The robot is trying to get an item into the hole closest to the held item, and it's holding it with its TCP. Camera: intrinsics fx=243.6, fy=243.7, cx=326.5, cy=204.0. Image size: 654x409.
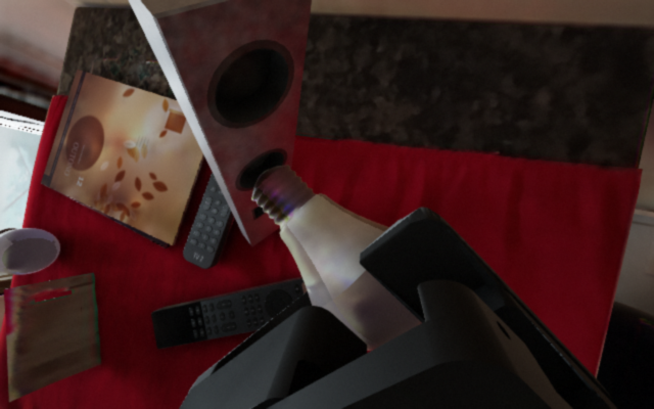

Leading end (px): (263, 175)
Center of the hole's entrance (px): (262, 170)
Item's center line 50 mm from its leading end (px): (330, 243)
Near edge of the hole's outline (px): (254, 160)
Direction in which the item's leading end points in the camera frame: [-0.70, -0.72, 0.03]
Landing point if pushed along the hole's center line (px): (258, 168)

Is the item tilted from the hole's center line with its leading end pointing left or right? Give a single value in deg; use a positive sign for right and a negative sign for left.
-5

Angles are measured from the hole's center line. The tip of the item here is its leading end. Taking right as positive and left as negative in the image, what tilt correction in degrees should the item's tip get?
5°

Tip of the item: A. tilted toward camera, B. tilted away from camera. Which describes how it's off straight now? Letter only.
A

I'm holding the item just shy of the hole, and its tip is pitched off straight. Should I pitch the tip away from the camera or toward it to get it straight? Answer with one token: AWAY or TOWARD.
AWAY

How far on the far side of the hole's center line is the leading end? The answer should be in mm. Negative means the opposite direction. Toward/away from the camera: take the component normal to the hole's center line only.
-4.7

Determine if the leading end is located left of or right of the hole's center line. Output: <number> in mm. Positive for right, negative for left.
-1.0

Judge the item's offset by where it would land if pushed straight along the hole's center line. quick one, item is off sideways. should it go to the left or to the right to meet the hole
to the right
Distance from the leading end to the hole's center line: 4.8 mm
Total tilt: 9°
